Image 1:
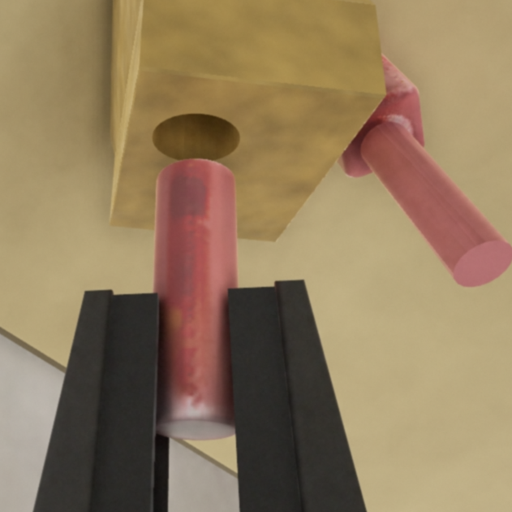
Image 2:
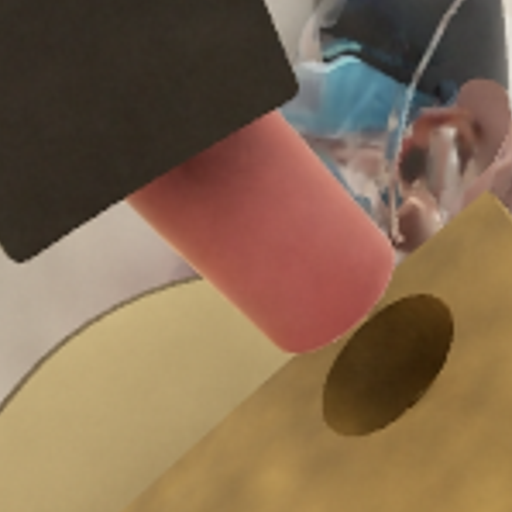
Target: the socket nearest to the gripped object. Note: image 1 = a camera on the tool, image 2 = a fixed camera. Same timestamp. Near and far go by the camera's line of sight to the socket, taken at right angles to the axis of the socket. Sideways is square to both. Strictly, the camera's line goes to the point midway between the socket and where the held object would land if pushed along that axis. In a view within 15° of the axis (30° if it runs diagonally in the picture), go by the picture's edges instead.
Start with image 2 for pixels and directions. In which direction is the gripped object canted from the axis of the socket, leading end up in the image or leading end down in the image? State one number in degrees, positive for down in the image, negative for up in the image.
+4
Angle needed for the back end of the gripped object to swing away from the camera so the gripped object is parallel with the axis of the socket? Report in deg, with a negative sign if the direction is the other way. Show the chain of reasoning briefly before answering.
If it were straight, the gripped object would be seen about 61° from end-on
It's seen about 59° from end-on
Its back end leans 61 - 59 = 2° closer to the camera, so its leading end points farther from the camera
Answer: +2
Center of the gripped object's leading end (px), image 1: (195, 176)
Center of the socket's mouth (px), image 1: (195, 139)
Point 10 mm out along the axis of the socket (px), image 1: (194, 184)
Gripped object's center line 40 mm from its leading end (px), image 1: (196, 385)
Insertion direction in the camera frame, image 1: [0.06, -0.90, 0.43]
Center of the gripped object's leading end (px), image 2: (339, 300)
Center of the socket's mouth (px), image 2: (385, 363)
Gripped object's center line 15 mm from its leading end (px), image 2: (244, 196)
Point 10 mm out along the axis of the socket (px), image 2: (322, 307)
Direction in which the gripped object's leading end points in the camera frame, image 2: [0.52, 0.59, 0.62]
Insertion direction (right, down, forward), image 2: [0.58, 0.54, 0.61]
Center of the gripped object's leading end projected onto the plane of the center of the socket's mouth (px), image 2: (396, 352)
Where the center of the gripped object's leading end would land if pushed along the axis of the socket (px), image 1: (196, 134)
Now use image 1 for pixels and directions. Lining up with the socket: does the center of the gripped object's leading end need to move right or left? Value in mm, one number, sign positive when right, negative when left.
-0.1
